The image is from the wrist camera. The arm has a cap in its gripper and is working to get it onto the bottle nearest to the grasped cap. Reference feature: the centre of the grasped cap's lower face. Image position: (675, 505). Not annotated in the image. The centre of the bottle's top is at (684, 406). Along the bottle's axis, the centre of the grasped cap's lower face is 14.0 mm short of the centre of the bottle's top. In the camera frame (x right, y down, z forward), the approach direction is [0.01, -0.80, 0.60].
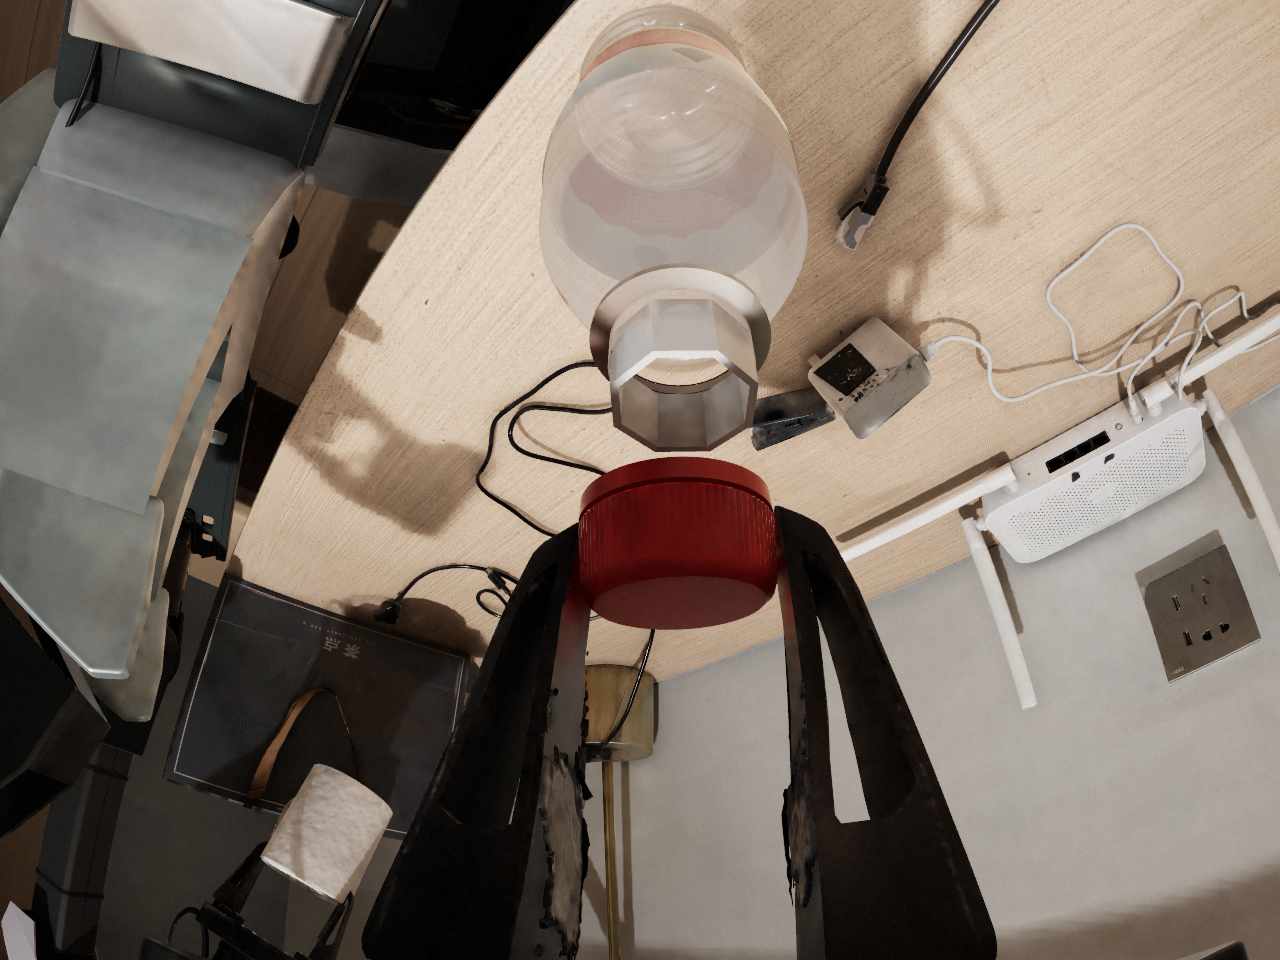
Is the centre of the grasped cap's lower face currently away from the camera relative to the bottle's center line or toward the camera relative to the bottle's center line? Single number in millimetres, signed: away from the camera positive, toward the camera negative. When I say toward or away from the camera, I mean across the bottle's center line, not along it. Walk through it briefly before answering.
Leading end at (675, 505), bottle at (684, 406)
Gap along the axis ≈ 14.0 mm
Pushed straight on, it lands at (673, 439)
Its miss has a component of 33.5 px away from the camera
Scale that way ≈ 3.95 px/mm
Offset = 33.5 / 3.95 = 8.5 mm
=> 8.5

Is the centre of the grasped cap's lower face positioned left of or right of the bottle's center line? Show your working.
Leading end at (675, 505), bottle at (684, 406)
Gap along the axis ≈ 14.0 mm
Pushed straight on, it lands at (673, 439)
Its miss has a component of 12.2 px left
Scale that way ≈ 5.89 px/mm
Offset = 12.2 / 5.89 = 2.1 mm
=> left

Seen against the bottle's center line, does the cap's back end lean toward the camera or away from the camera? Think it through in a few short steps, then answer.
If it were straight, the cap would be seen about 55° from end-on
It's seen about 63° from end-on
Its back end leans 63 - 55 = 8° away from the camera, so its leading end points toward the camera
=> away

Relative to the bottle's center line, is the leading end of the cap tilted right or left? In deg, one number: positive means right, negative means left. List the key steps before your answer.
Leading end at (675, 505)
10 mm back along its center line: (678, 563)
If it were straight, that would be at (676, 559)
The difference has a component of 0.9 px right
At about 6.51 px/mm, that's 0.9 / 6.51 = 0.1 mm
Its back end leans asin(0.1 / 10) = 1° that way, so its leading end points left
=> -1
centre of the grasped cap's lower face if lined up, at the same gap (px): (687, 473)
